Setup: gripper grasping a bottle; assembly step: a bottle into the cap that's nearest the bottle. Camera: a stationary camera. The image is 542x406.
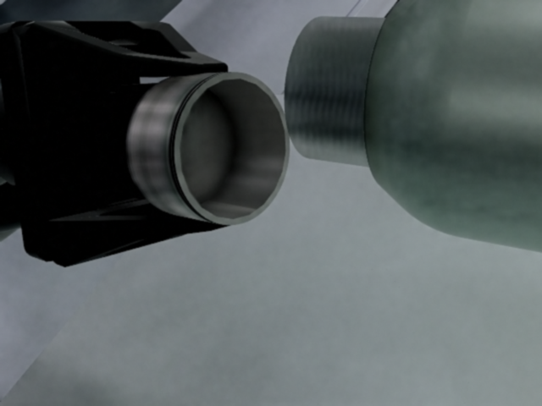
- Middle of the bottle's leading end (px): (319, 89)
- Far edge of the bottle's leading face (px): (348, 91)
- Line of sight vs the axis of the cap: 41 deg
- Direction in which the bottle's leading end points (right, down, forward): [-0.85, -0.16, 0.49]
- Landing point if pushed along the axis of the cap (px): (245, 90)

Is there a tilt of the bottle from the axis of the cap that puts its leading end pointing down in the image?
No

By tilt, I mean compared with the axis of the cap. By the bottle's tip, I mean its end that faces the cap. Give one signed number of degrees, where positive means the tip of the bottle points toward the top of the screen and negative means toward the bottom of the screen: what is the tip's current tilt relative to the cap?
4

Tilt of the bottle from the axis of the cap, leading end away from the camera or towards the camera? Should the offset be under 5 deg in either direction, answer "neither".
Towards

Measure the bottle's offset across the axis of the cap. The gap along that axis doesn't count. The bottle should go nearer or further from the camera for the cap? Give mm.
Nearer, 3 mm.

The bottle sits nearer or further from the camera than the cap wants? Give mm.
Further, 3 mm.
